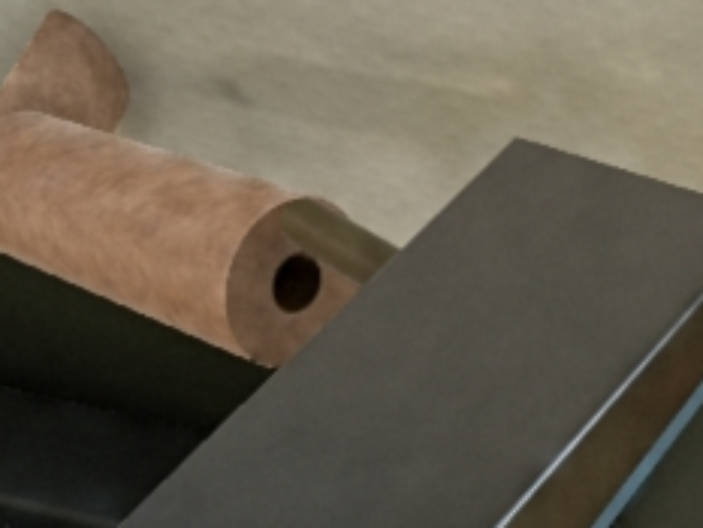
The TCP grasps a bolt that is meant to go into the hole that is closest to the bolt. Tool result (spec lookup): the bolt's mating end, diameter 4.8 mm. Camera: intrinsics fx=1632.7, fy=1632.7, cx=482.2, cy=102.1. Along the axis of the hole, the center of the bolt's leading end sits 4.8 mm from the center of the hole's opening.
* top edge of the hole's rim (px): [307, 254]
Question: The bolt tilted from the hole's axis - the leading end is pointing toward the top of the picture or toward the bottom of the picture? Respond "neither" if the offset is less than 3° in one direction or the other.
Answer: up
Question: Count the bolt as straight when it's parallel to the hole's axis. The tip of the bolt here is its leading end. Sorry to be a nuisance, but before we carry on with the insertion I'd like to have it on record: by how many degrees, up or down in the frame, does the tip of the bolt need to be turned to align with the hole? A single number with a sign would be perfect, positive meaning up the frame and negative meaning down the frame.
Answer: -8°
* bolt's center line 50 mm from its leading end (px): [653, 431]
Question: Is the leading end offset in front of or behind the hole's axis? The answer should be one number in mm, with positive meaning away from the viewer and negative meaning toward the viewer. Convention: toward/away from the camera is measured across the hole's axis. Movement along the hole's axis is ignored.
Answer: -6.4
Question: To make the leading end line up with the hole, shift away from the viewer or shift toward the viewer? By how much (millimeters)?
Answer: away, 6.4 mm
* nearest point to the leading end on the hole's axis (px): [327, 293]
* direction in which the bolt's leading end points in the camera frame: [-0.60, -0.25, 0.76]
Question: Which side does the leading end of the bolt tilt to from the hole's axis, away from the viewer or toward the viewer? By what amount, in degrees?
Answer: away, 4°
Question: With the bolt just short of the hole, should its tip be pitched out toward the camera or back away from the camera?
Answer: Out toward the camera
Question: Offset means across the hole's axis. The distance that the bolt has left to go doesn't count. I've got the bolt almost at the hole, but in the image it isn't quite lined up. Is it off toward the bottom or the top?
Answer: top
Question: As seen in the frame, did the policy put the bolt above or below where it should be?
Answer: Above
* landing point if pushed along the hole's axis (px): [269, 209]
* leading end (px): [299, 219]
